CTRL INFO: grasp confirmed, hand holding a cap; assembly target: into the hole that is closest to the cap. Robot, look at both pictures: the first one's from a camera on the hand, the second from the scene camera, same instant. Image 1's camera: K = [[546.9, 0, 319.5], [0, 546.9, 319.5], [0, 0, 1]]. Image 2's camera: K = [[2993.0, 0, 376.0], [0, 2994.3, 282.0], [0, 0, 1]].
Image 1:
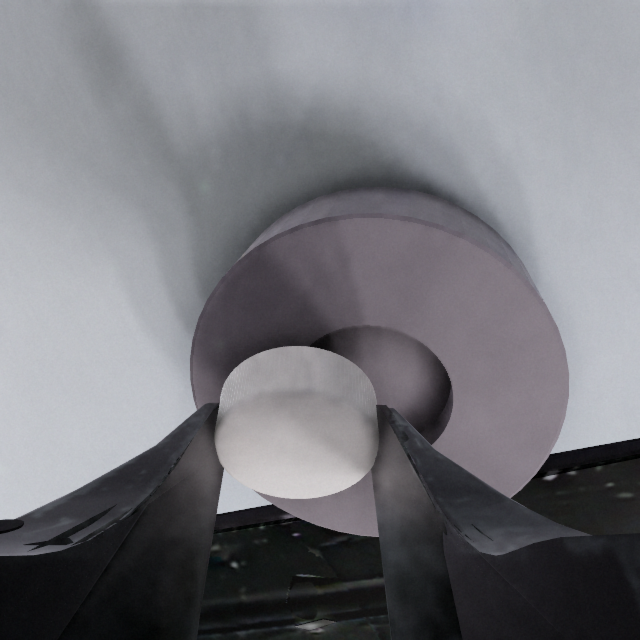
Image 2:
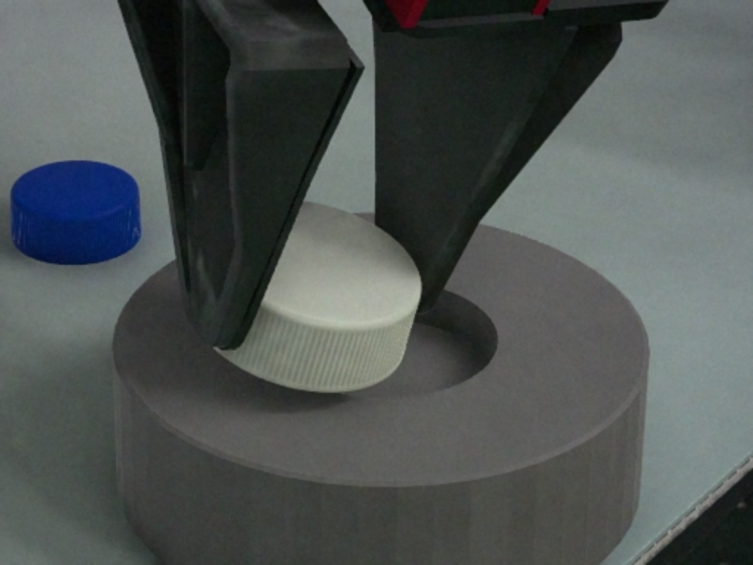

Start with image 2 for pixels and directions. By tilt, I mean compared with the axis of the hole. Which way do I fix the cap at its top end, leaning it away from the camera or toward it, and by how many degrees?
Away from the camera, 5°

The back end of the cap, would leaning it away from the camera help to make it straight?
Yes

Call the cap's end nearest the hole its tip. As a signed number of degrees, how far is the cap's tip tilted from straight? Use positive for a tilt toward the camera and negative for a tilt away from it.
-5°

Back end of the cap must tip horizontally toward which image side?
Left

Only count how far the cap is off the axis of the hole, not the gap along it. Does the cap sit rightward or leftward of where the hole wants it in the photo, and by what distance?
Leftward, 16.5 mm

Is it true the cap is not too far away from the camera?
Yes
